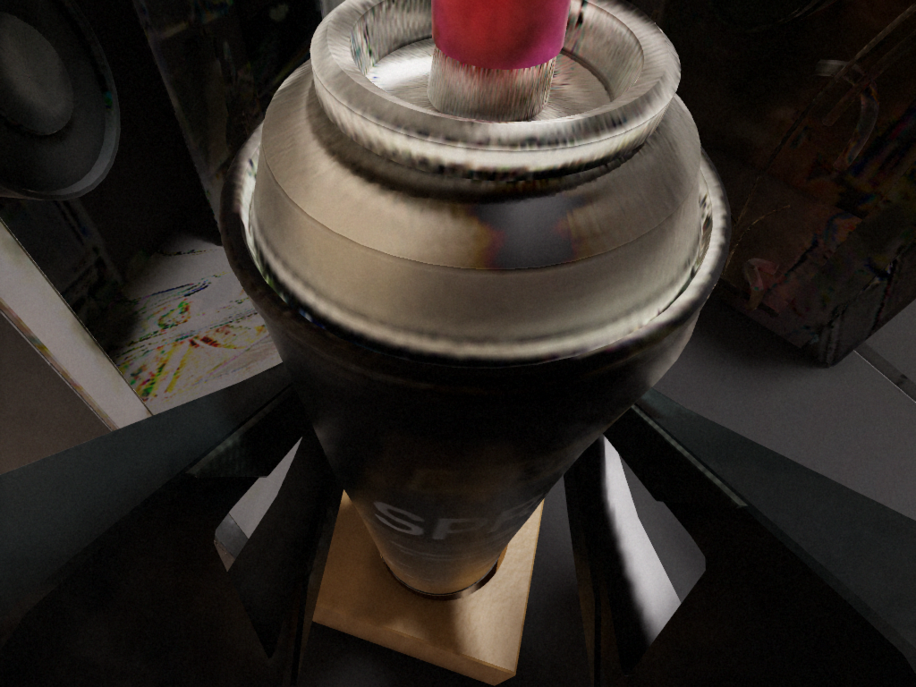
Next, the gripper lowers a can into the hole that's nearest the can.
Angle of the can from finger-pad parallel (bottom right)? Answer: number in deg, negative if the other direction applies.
-1
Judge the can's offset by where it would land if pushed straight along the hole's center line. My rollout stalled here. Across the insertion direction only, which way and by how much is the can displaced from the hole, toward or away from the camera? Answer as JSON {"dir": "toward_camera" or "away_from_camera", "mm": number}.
{"dir": "away_from_camera", "mm": 0.8}
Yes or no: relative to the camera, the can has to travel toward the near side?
Yes
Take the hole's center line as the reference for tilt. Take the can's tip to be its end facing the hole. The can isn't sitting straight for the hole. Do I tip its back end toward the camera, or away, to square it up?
Away
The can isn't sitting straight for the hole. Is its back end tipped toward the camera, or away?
Toward
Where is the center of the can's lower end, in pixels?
[441, 520]
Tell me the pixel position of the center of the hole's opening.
[443, 524]
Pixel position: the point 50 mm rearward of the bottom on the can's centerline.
[446, 484]
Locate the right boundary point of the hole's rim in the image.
[510, 532]
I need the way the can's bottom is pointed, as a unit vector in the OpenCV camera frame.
[-0.06, 0.55, 0.83]
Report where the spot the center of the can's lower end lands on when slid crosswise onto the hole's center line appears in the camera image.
[443, 522]
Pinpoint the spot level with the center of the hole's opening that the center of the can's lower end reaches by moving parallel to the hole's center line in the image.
[441, 522]
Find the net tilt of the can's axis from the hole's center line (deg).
7°
